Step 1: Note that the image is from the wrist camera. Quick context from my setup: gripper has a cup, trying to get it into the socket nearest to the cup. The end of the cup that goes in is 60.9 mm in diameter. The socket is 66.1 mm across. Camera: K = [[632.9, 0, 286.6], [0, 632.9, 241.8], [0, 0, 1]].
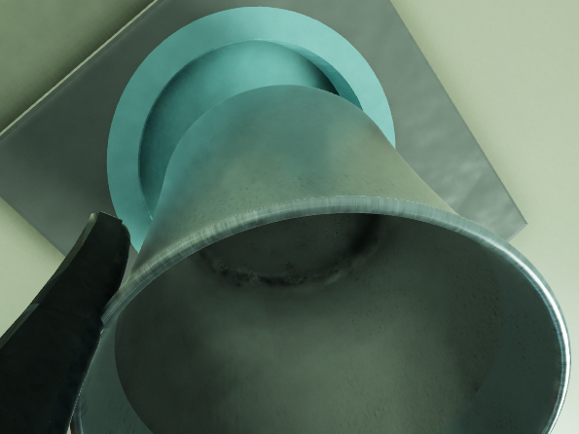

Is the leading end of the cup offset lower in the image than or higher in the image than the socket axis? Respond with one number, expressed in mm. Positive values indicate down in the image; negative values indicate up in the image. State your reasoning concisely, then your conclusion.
Leading end at (281, 193), socket at (261, 165)
Gap along the axis ≈ 11.8 mm
Pushed straight in, it lands at (268, 184)
Its miss has a component of 19.5 px down in the image
Scale that way ≈ 3.58 px/mm
Offset = 19.5 / 3.58 = 5.4 mm
Final answer: 5.4
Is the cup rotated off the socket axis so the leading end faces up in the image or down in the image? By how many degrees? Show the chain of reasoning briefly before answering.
Leading end at (281, 193)
50 mm back along its center line: (305, 310)
If it were straight, that would be at (361, 249)
The difference has a component of 59.7 px down in the image
At about 4.91 px/mm, that's 59.7 / 4.91 = 12.2 mm
Its tail end leans asin(12.2 / 50) = 14° that way, so its leading end points up in the image
Final answer: 14° up
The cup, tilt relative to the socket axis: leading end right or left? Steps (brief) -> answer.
Leading end at (281, 193)
50 mm back along its center line: (305, 310)
If it were straight, that would be at (361, 249)
The difference has a component of 50.2 px left
At about 4.89 px/mm, that's 50.2 / 4.89 = 10.3 mm
Its tail end leans asin(10.3 / 50) = 12° that way, so its leading end points right
Final answer: right
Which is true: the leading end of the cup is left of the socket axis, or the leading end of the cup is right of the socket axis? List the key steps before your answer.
Leading end at (281, 193), socket at (261, 165)
Gap along the axis ≈ 11.8 mm
Pushed straight in, it lands at (268, 184)
Its miss has a component of 7.1 px right
Scale that way ≈ 3.49 px/mm
Offset = 7.1 / 3.49 = 2.0 mm
Final answer: right
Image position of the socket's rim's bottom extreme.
(262, 278)
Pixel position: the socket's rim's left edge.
(138, 172)
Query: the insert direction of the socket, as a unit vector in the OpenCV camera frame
[-0.31, -0.28, 0.91]
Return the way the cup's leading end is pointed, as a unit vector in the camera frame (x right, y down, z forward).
[-0.10, -0.52, 0.85]
